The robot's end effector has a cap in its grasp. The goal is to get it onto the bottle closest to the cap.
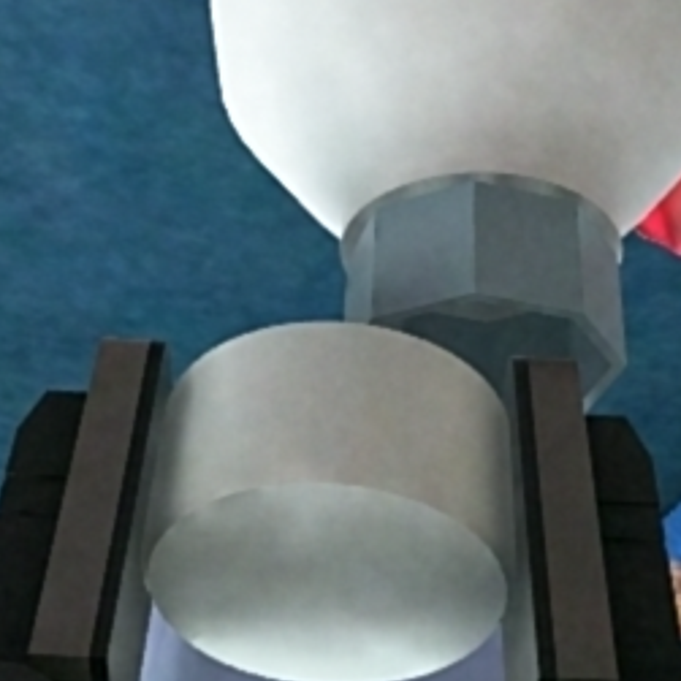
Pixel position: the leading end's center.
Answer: x=336, y=438
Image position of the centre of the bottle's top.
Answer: x=482, y=368
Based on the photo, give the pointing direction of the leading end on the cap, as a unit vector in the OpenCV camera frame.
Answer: [0.05, -0.61, 0.79]
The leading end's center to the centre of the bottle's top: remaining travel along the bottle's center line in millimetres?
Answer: 9 mm
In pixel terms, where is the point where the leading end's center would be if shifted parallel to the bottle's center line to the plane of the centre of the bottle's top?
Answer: x=340, y=360
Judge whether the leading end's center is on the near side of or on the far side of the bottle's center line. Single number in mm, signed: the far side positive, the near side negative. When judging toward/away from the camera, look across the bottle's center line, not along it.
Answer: -1
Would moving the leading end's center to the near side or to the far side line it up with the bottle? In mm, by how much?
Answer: 1 mm to the far side
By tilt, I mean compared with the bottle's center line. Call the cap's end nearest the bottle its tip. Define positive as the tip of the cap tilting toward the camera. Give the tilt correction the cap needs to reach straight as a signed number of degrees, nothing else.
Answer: 11
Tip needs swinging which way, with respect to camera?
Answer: Toward the camera.
